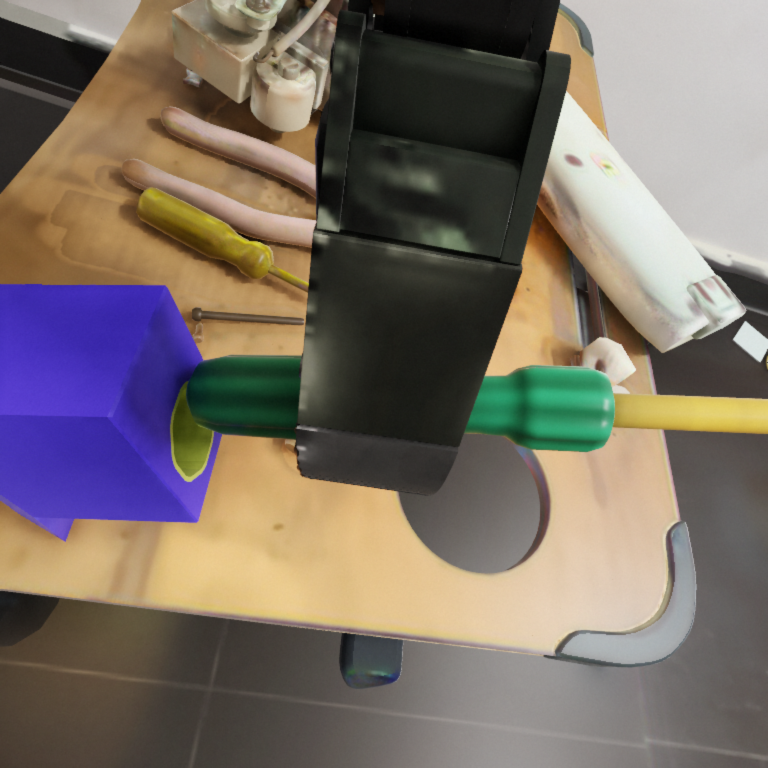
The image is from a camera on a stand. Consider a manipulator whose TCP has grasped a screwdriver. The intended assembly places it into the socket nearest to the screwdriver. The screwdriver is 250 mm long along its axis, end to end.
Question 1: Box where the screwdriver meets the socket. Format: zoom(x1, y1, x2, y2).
zoom(30, 210, 370, 550)
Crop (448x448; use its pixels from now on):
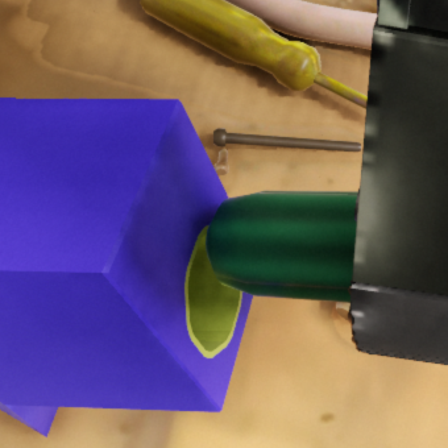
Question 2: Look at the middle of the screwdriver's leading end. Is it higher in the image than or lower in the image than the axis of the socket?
Higher
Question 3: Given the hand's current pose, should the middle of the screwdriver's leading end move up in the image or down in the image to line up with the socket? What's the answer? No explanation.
Down
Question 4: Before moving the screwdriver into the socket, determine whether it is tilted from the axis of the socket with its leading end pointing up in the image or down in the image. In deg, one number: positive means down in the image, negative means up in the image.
-1
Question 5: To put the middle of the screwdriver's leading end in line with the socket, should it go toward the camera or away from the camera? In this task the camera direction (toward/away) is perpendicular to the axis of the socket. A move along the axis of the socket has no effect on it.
Away
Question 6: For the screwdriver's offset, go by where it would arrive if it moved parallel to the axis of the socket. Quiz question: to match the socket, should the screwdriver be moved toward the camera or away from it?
Away from it
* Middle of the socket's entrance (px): (216, 288)
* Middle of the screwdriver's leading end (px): (215, 241)
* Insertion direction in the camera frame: [-1.00, -0.02, 0.06]
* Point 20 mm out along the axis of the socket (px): (304, 290)
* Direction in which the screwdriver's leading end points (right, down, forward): [-1.00, -0.04, 0.06]
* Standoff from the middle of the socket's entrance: 1.6 mm
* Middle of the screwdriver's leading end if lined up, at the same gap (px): (223, 288)
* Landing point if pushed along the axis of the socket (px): (208, 240)
